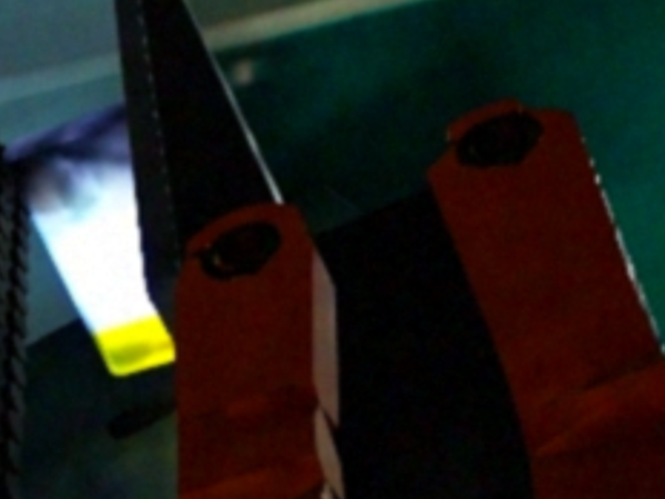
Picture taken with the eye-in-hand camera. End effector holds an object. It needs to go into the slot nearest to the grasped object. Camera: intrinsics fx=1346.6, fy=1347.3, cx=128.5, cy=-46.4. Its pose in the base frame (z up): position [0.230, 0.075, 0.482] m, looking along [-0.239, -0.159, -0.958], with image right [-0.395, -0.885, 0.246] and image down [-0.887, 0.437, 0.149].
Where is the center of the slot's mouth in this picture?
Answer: (186, 390)

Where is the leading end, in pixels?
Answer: (189, 352)

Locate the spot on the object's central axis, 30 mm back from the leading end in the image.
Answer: (85, 143)

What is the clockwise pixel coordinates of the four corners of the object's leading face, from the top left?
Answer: (120, 362), (268, 320), (263, 341), (111, 383)

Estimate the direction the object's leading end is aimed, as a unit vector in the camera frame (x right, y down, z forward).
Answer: [0.43, 0.89, 0.18]

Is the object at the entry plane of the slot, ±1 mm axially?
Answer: No

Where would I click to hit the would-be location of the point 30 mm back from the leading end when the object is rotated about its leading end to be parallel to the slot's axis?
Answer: (92, 145)

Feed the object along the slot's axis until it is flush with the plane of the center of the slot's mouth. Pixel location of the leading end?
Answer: (207, 389)

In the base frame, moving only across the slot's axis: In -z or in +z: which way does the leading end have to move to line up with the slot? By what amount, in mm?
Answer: -z, 2.2 mm

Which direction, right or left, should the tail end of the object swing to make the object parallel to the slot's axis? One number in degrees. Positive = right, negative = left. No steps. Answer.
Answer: 1

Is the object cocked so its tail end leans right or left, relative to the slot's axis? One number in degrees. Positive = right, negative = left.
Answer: -1

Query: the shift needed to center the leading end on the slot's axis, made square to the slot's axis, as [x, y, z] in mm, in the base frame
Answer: [0.0, 2.3, -2.2]

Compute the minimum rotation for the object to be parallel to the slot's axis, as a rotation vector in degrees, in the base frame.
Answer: [0, -4, -1]

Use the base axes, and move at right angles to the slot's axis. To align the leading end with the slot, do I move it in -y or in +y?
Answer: +y

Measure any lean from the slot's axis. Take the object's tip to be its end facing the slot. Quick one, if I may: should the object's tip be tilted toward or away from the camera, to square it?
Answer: Away

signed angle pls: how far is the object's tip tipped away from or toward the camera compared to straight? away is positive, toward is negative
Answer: -4°

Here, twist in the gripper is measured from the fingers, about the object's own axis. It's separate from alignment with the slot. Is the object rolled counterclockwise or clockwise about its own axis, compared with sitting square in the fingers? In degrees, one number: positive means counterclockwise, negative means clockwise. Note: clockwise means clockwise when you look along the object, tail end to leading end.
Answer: -14

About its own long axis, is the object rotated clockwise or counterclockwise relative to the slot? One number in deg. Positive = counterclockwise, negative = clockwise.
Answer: -30

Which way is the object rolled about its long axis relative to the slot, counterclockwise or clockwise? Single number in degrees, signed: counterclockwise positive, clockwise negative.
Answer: -30
